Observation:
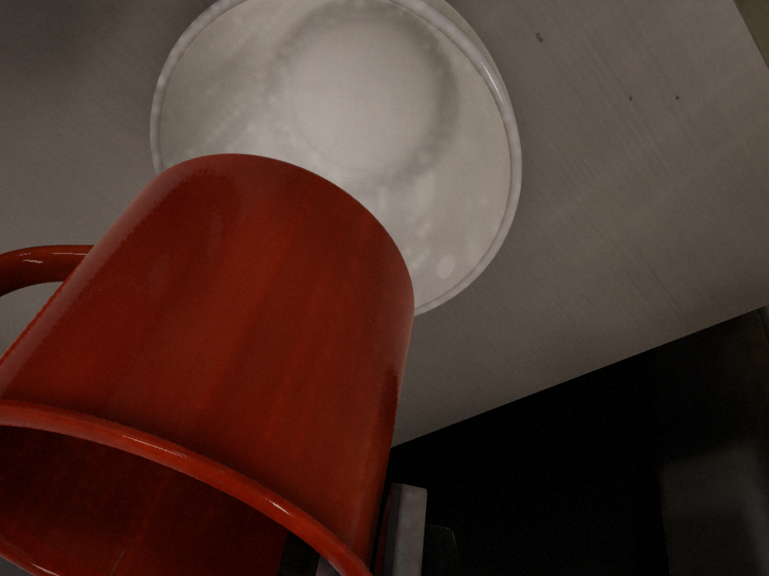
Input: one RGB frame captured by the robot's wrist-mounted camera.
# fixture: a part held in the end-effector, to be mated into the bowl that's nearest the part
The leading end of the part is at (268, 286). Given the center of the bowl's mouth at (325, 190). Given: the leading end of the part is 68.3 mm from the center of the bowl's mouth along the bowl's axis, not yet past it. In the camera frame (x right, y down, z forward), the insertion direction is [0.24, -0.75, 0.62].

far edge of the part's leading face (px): (236, 365)
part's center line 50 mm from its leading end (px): (200, 436)
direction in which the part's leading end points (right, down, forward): [0.26, -0.76, 0.60]
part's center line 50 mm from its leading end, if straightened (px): (204, 434)
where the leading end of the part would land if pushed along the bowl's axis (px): (324, 156)
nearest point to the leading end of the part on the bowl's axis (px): (272, 321)

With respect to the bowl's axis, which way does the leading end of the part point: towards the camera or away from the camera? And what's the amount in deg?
towards, 1.7°

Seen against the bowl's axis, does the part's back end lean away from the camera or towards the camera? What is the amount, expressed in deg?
away, 1.7°

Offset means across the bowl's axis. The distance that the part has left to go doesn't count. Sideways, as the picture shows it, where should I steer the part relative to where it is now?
Further right

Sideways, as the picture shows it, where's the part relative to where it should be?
Too far left

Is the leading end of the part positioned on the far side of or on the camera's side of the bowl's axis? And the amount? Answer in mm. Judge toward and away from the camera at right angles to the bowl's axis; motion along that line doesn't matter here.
camera's side, 12 mm

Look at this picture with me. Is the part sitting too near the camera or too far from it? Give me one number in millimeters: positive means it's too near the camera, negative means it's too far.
+12 mm
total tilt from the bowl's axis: 1.8°
